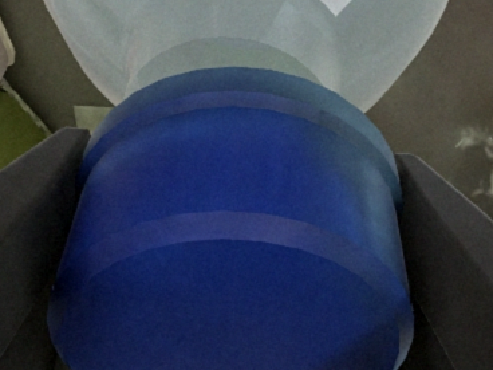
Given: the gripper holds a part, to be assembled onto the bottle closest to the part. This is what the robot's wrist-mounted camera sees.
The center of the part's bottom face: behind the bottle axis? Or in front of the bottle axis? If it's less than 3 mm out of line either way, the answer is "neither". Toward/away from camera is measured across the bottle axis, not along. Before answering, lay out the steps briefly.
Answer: Leading end at (241, 201), bottle at (229, 131)
Gap along the axis ≈ 10.3 mm
Pushed straight on, it lands at (244, 144)
Its miss has a component of 11.1 px away from the viewer
Scale that way ≈ 6.45 px/mm
Offset = 11.1 / 6.45 = 1.7 mm
=> neither

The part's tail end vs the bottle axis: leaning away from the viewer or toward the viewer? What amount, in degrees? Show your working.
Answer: If it were straight, the part would be seen about 43° from end-on
It's seen about 44° from end-on
Its tail end leans 44 - 43 = 1° away from the viewer, so its leading end points toward the viewer
=> 1° away

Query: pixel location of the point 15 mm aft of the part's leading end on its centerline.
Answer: (235, 309)

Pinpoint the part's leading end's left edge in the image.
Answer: (80, 189)

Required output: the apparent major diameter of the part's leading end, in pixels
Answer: 318

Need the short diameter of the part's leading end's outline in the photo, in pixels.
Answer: 231

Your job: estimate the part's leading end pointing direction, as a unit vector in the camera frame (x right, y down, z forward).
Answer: [-0.02, -0.68, 0.74]
